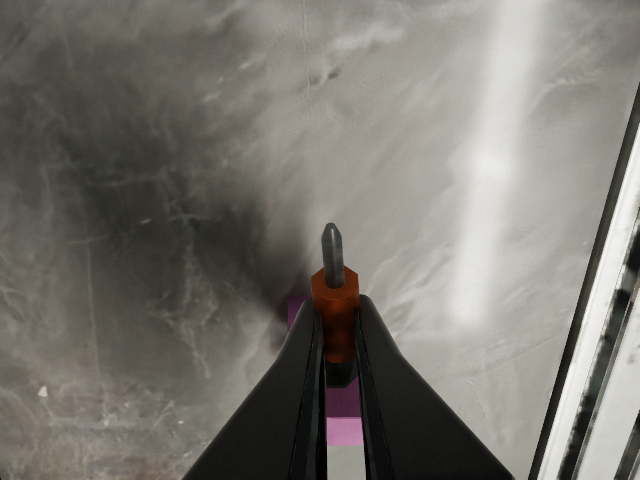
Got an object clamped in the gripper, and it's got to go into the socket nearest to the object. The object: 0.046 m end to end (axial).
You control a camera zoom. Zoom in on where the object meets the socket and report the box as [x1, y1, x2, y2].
[200, 200, 440, 440]
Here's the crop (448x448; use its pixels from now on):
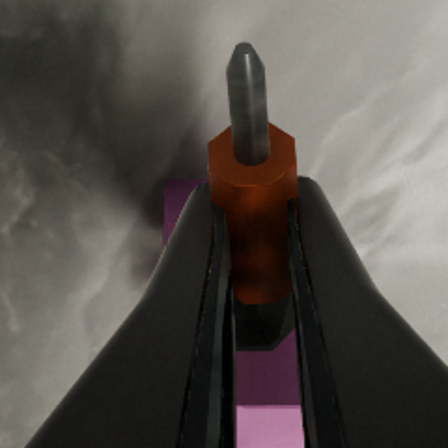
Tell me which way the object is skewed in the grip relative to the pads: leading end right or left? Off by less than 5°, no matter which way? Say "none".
none
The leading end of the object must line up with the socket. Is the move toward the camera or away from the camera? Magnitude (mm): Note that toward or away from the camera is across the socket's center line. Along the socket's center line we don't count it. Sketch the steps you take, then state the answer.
Leading end at (260, 271), socket at (250, 305)
Gap along the axis ≈ 20.2 mm
Pushed straight in, it lands at (251, 319)
Its miss has a component of 13.7 px toward the camera
Scale that way ≈ 5.76 px/mm
Offset = 13.7 / 5.76 = 2.4 mm
Answer: away, 2.4 mm
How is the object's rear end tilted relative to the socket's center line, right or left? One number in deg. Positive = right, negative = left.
-9
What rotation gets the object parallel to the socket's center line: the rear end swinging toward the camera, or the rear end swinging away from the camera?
toward
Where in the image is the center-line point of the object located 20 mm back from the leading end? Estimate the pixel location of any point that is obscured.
(254, 184)
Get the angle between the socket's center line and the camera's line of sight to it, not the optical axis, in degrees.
21°
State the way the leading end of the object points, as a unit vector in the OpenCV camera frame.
[0.07, 0.72, 0.69]
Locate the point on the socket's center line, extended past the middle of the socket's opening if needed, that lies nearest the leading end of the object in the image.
(259, 256)
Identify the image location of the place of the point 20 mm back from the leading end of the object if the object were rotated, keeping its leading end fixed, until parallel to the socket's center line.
(271, 215)
